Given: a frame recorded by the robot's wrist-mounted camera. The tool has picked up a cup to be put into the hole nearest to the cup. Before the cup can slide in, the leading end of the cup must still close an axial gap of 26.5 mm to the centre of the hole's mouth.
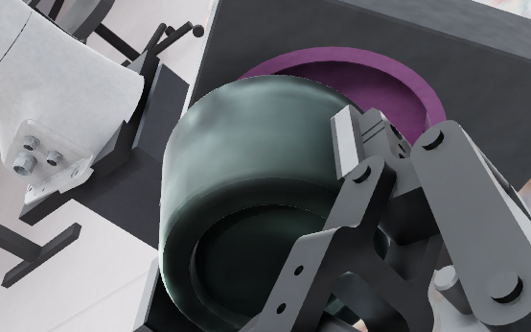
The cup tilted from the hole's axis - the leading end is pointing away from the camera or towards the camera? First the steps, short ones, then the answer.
If it were straight, the cup would be seen about 46° from end-on
It's seen about 32° from end-on
Its tail end leans 46 - 32 = 14° towards the camera, so its leading end points away from the camera
Final answer: away

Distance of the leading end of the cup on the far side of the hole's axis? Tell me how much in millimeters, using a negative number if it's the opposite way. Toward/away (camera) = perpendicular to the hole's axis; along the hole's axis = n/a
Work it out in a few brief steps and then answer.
Leading end at [274, 179], hole at [325, 147]
Gap along the axis ≈ 26.5 mm
Pushed straight in, it lands at [276, 128]
Its miss has a component of 19.0 px towards the camera
Scale that way ≈ 1.97 px/mm
Offset = 19.0 / 1.97 = 9.6 mm
Final answer: -9.6

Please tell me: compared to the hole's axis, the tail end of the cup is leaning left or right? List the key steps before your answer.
Leading end at [274, 179]
50 mm back along its center line: [273, 274]
If it were straight, that would be at [270, 302]
The difference has a component of 4.7 px right
At about 3.49 px/mm, that's 4.7 / 3.49 = 1.3 mm
Its tail end leans asin(1.3 / 50) = 1° that way, so its leading end points left
Final answer: right
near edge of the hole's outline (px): [328, 60]
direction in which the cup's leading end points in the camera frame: [0.02, -0.55, 0.84]
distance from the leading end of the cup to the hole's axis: 20.9 mm
